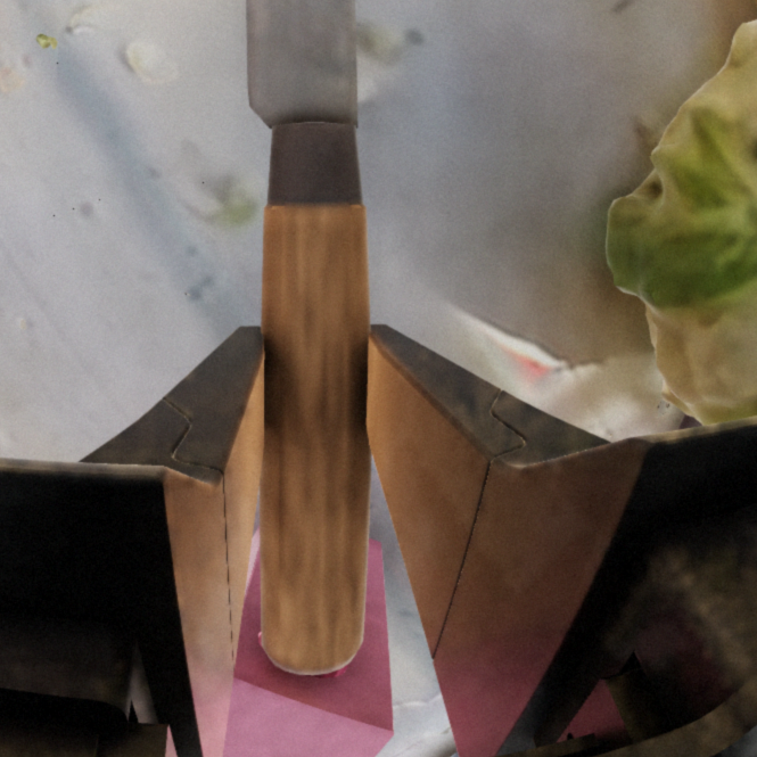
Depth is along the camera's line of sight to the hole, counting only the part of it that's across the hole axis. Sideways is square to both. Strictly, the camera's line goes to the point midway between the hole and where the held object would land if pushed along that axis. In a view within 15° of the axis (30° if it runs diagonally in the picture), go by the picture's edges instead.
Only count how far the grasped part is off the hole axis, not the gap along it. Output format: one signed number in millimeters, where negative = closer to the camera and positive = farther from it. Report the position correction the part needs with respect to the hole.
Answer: 6.6
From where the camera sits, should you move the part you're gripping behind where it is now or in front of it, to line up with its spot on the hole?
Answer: Behind
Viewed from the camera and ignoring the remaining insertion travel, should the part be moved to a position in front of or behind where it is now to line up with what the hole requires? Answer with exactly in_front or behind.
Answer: behind
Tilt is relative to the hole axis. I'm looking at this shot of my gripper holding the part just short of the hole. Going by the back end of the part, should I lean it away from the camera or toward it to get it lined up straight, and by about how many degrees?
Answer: Away from the camera, 13°
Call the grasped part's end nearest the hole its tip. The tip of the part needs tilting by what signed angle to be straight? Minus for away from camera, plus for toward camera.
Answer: +13°
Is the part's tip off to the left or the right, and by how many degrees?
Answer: The right, 21°
